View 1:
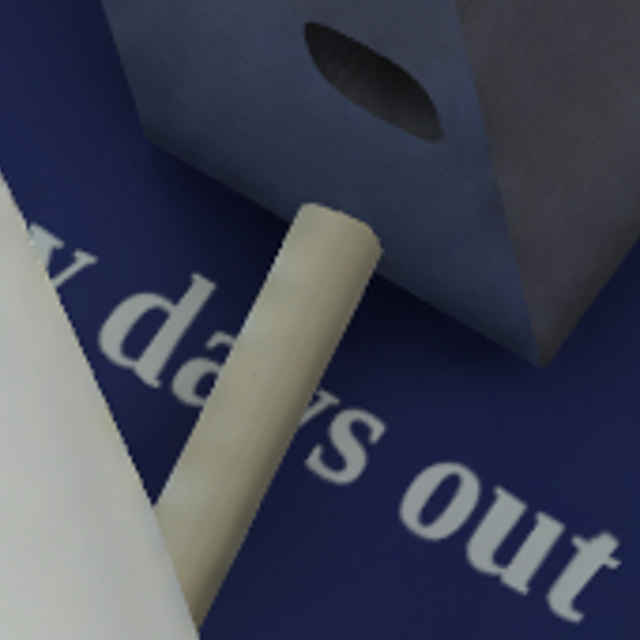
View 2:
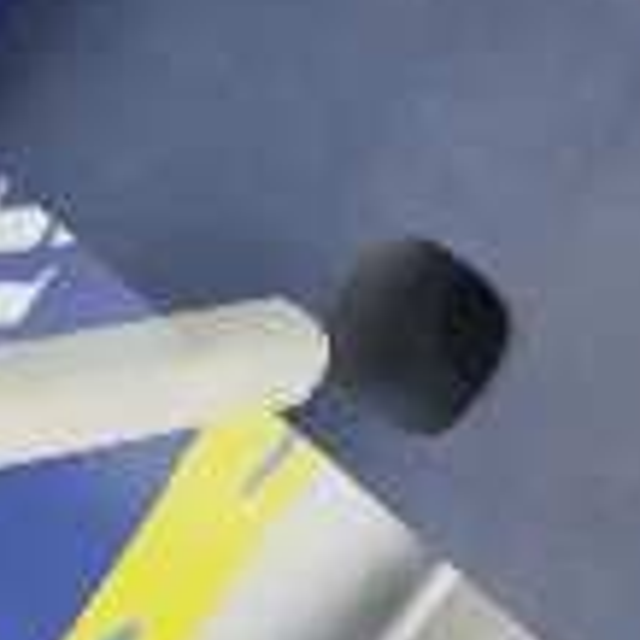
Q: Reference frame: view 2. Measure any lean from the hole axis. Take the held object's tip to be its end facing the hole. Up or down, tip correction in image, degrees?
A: Down 3.5°
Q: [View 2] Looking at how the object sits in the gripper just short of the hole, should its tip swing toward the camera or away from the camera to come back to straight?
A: Its tip should swing 9.9° away from the camera.
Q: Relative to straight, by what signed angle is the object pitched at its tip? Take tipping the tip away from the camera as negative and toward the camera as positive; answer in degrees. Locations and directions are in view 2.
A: +9.9°
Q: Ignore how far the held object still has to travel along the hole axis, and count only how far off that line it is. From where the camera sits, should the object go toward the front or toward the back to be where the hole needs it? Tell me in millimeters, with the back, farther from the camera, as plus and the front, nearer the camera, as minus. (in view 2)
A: -4.1 mm
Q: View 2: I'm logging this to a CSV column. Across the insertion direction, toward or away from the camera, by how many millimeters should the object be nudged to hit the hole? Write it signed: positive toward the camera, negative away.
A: 4.1
